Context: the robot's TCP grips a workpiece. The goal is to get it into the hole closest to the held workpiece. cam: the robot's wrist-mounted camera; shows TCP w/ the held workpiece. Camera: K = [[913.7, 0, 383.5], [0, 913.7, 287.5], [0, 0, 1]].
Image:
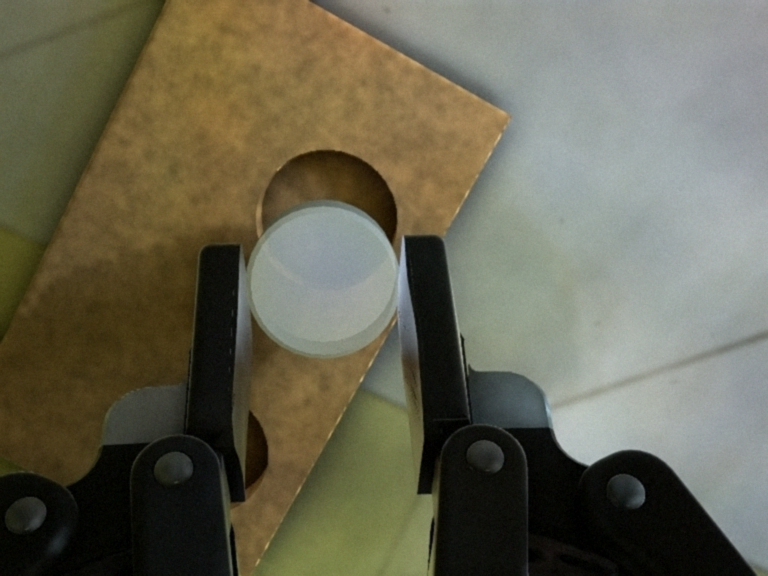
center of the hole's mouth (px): (326,221)
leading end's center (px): (323,271)
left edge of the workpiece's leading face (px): (251,272)
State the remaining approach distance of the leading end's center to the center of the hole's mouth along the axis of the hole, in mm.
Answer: Hard to tell when looking along the axis: probably 0 to 14 mm. A side view would help.
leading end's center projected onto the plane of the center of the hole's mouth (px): (327,263)
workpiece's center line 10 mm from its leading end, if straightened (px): (320,282)
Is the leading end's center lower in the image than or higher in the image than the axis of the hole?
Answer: lower
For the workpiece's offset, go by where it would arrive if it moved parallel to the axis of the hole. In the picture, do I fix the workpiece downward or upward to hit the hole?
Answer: Fix it upward in the picture.
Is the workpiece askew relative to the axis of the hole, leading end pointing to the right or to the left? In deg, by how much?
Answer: 3.6° left
